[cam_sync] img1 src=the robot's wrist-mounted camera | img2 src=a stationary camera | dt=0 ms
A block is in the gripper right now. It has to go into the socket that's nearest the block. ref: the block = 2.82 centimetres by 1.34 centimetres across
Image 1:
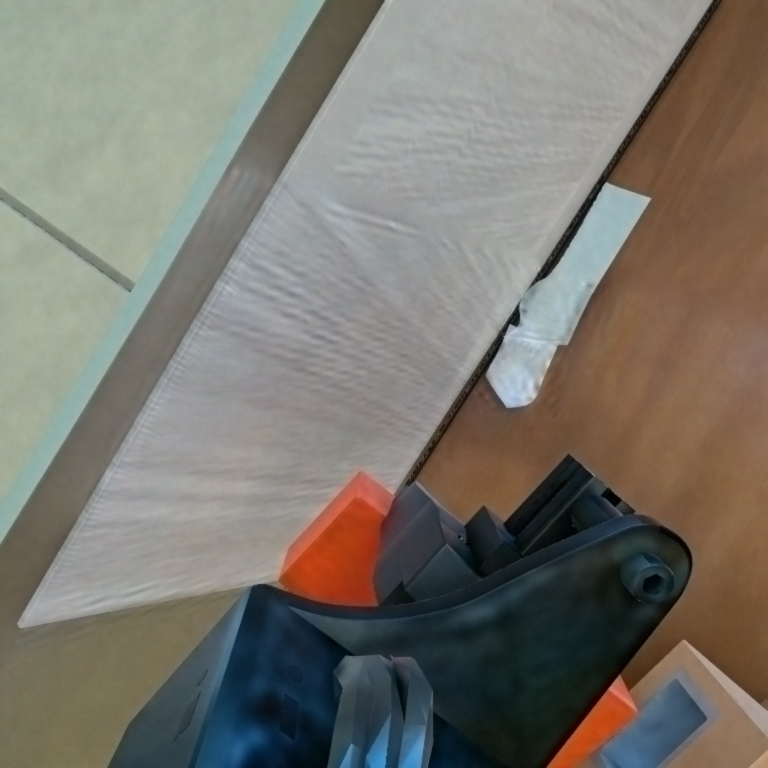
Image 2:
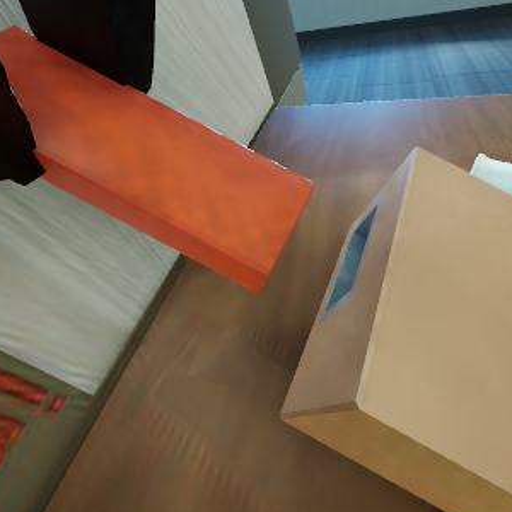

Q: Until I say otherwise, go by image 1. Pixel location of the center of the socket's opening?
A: (650, 736)

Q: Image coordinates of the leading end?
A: (588, 726)

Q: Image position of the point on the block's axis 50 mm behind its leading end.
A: (441, 615)

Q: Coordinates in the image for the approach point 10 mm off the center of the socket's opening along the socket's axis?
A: (623, 714)

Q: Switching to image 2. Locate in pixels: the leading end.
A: (287, 237)

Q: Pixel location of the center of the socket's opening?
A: (352, 255)

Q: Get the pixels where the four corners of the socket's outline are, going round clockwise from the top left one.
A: (378, 203), (351, 289), (325, 312), (353, 232)

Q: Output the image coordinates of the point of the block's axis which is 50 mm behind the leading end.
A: (110, 143)

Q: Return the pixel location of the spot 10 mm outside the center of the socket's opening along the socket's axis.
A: (319, 237)

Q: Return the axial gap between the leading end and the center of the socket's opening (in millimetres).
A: 17.5 mm

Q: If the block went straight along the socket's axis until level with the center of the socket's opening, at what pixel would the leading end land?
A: (350, 271)

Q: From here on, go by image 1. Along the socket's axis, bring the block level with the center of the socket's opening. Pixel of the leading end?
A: (635, 764)

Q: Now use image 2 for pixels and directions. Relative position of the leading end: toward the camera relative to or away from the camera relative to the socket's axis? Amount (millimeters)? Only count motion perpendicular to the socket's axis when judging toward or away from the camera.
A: toward, 6.9 mm

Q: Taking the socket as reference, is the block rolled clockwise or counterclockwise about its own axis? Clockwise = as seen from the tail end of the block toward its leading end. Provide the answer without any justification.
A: clockwise

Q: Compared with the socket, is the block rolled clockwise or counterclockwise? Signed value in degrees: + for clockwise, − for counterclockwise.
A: +7

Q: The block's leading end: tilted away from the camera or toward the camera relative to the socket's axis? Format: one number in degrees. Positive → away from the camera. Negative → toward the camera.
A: +1

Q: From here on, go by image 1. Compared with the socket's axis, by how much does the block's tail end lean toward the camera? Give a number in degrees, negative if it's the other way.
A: 0
